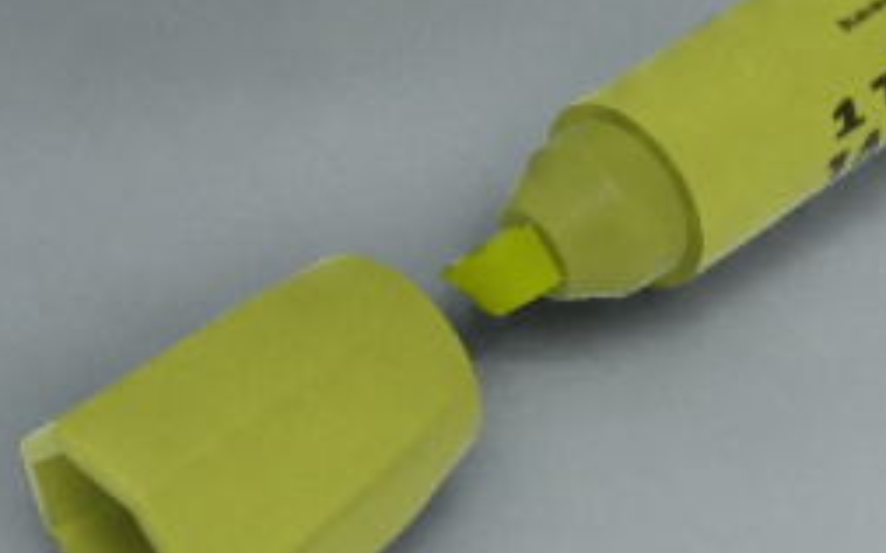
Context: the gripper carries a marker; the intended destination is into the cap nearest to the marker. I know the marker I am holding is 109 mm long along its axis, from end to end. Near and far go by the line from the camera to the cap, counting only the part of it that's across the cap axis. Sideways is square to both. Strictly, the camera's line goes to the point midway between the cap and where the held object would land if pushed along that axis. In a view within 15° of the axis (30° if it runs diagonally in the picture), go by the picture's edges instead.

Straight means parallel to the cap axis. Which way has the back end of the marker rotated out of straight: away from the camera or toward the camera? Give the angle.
Toward the camera, 13.9°
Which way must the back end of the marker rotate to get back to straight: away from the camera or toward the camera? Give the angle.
Away from the camera, 13.9°
